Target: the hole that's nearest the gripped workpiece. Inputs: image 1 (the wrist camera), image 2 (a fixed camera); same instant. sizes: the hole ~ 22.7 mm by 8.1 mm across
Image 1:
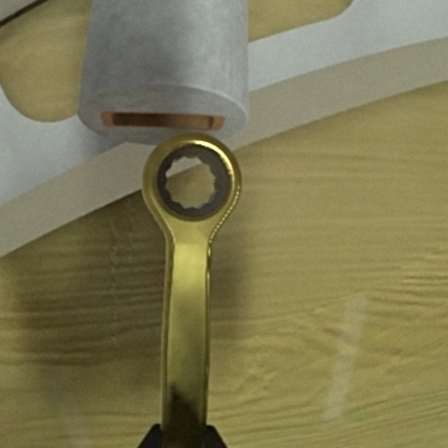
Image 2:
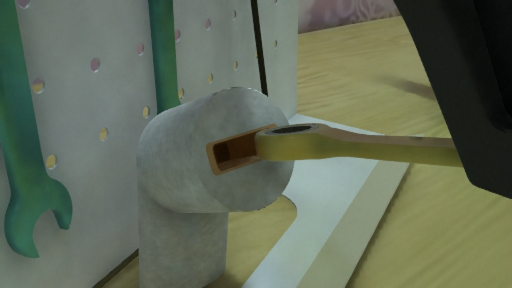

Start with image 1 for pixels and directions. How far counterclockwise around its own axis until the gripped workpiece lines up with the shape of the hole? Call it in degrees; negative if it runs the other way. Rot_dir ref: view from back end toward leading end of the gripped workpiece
3
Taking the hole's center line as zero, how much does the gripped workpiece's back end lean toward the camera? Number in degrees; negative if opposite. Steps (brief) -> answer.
If it were straight, the gripped workpiece would be seen about 70° from end-on
It's seen about 79° from end-on
Its back end leans 79 - 70 = 9° away from the camera, so its leading end points toward the camera
Answer: -9
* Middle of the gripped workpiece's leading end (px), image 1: [193, 133]
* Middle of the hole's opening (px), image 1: [162, 120]
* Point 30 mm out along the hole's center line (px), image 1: [156, 254]
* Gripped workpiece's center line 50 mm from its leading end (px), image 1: [185, 353]
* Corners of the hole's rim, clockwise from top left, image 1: [109, 112], [215, 116], [211, 129], [113, 125]
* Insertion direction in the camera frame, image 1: [0.03, -1.00, -0.04]
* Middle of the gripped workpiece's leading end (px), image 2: [269, 139]
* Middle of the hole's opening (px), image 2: [246, 148]
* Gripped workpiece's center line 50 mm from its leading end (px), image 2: [403, 148]
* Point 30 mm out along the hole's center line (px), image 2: [310, 136]
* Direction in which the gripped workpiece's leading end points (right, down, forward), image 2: [-0.60, -0.05, 0.80]
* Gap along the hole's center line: 3.0 mm
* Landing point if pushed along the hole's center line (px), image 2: [263, 140]
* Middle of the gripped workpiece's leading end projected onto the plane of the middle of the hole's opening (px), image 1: [193, 121]
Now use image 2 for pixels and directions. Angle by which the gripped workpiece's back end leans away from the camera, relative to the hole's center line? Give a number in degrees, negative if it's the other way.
1
